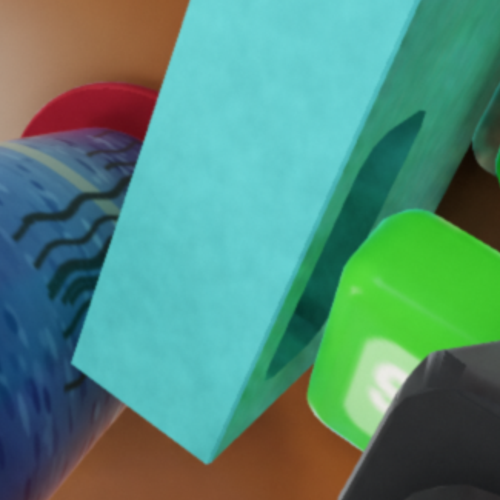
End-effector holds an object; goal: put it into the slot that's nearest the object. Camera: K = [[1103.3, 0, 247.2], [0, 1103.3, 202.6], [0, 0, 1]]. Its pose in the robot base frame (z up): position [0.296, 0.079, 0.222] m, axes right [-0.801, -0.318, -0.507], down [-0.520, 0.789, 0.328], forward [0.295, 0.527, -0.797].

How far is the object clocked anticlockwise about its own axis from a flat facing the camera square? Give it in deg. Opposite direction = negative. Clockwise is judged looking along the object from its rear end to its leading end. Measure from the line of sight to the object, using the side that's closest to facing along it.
-34

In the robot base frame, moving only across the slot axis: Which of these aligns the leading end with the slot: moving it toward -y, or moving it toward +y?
-y

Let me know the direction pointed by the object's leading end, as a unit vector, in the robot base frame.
[1.00, 0.01, 0.00]

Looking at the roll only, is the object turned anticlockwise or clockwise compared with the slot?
anticlockwise

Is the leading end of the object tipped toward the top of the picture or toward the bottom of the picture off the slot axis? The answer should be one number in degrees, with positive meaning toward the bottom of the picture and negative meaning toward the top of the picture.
0

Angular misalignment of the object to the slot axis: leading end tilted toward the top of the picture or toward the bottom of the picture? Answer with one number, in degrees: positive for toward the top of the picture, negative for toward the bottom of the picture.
0

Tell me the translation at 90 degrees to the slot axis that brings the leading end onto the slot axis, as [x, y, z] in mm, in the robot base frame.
[0.0, -6.8, -4.4]

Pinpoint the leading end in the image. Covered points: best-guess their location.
(342, 305)

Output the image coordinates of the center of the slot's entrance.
(343, 249)

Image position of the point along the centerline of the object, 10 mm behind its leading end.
(391, 337)

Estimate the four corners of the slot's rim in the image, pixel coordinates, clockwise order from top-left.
(371, 142), (434, 100), (321, 332), (256, 392)

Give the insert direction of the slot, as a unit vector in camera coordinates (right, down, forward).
[-0.80, -0.52, 0.30]

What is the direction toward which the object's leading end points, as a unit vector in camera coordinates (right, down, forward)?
[-0.80, -0.51, 0.30]

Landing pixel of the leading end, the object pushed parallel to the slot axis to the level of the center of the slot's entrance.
(318, 288)

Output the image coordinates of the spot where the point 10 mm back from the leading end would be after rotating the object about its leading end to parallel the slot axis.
(391, 337)

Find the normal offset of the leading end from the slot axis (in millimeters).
8 mm
